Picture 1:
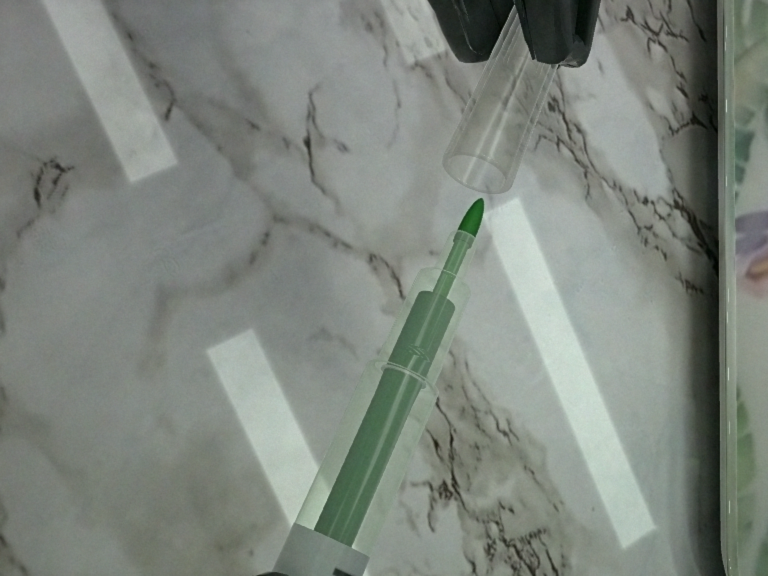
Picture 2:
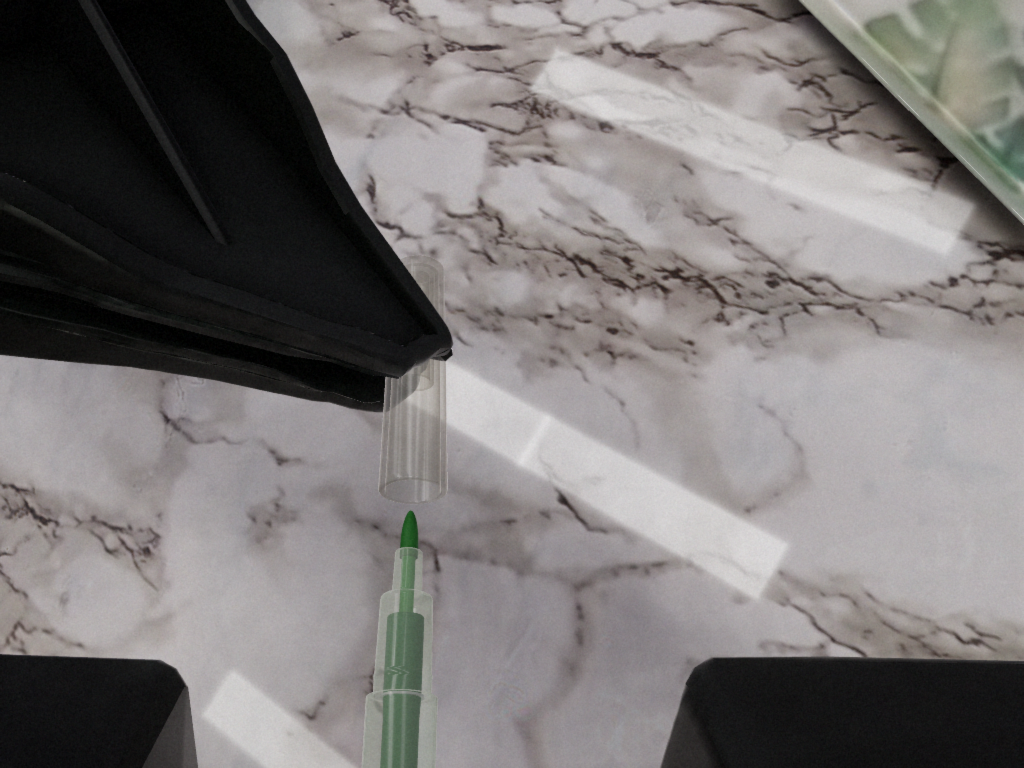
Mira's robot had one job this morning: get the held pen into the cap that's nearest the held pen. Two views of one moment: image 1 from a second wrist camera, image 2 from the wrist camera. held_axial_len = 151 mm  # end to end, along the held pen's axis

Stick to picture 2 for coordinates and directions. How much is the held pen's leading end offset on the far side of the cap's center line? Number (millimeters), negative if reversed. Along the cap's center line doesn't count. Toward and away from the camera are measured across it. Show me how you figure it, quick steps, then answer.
Picture 2: leading end at [410, 510], cap at [412, 491]
Picture 1: leading end at [482, 198], cap at [476, 173]
Let g be the gap along the axis, d the offset away from picture 2's camera, and s the offset to the right in picture 2
s ≈ -0.2 mm
In picture 2 it looks 2.8 mm out along the axis: 0.92 g + 0.38 d = 2.8
In picture 1 it looks 2.0 mm across the axis (right is positive): -0.69 d + 0.73 s = 2.0
Solving: g = 4.3 mm, d = -3.1 mm
Final answer: -3.1

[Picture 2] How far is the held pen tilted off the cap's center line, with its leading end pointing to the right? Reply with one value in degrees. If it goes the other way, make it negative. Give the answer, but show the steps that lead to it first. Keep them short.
Leading end at [410, 510]
30 mm back along its center line: [401, 719]
If it were straight, that would be at [406, 719]
The difference has a component of 5.1 px to the left
At about 7.49 px/mm, that's 5.1 / 7.49 = 0.7 mm
Its rear end leans asin(0.7 / 30) = 1° that way, so its leading end points to the right
Final answer: 1
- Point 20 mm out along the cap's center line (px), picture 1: [423, 298]
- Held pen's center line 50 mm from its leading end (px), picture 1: [325, 553]
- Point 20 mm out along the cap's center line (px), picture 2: [410, 621]
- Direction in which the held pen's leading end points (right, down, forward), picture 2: [0.00, -0.88, 0.48]
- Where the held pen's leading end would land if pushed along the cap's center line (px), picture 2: [411, 483]
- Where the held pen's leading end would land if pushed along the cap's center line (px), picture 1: [493, 171]

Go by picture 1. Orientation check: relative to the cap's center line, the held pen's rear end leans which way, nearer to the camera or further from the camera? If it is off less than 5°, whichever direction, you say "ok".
ok
